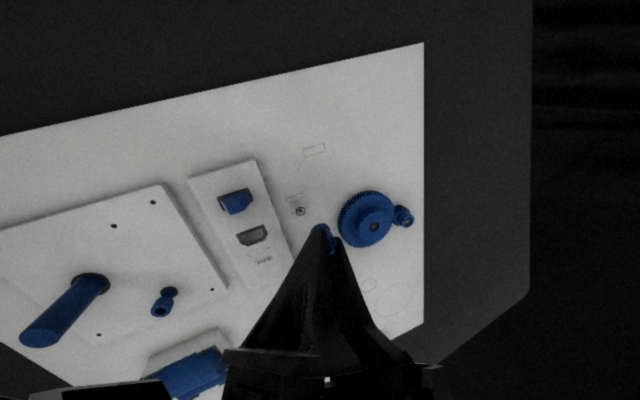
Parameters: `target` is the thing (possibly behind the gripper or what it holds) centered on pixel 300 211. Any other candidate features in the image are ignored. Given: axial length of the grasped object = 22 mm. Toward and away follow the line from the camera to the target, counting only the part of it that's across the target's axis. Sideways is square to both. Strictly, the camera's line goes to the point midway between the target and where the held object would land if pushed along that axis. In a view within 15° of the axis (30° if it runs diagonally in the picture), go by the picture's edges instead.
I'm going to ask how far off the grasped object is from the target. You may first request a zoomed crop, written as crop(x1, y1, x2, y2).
crop(260, 180, 360, 280)
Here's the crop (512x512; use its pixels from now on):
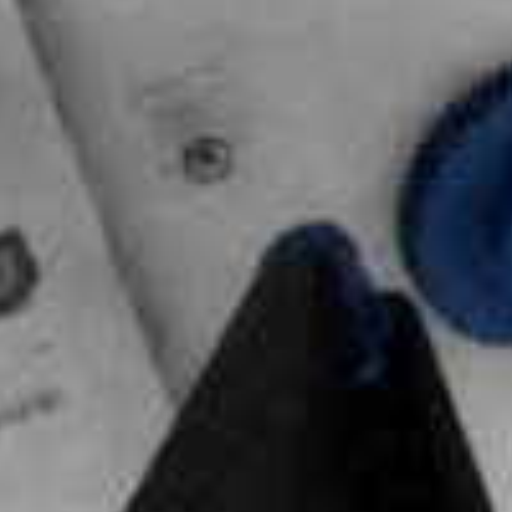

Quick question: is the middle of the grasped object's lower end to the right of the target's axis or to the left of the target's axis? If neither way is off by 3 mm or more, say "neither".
Right

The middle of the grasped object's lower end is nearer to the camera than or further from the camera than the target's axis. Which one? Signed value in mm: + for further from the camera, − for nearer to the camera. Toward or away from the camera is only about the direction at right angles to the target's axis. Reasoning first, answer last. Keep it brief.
Leading end at (303, 260), target at (208, 162)
Gap along the axis ≈ 29.2 mm
Pushed straight on, it lands at (251, 174)
Its miss has a component of 31.8 px further from the camera
Scale that way ≈ 5.29 px/mm
Offset = 31.8 / 5.29 = 6.0 mm
Final answer: 6.0

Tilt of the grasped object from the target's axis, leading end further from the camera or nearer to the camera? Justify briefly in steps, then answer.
If it were straight, the grasped object would be seen about 35° from end-on
It's seen about 46° from end-on
Its rear end leans 46 - 35 = 11° further from the camera, so its leading end points nearer to the camera
Final answer: Nearer

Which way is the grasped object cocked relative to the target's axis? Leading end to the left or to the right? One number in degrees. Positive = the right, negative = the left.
0

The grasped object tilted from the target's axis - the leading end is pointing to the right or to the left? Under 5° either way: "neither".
neither

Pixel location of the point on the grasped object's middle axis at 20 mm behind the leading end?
(363, 359)

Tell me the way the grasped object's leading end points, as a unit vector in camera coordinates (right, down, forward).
[-0.38, -0.50, 0.77]

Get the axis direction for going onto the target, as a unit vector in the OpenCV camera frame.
[-0.30, -0.36, 0.88]
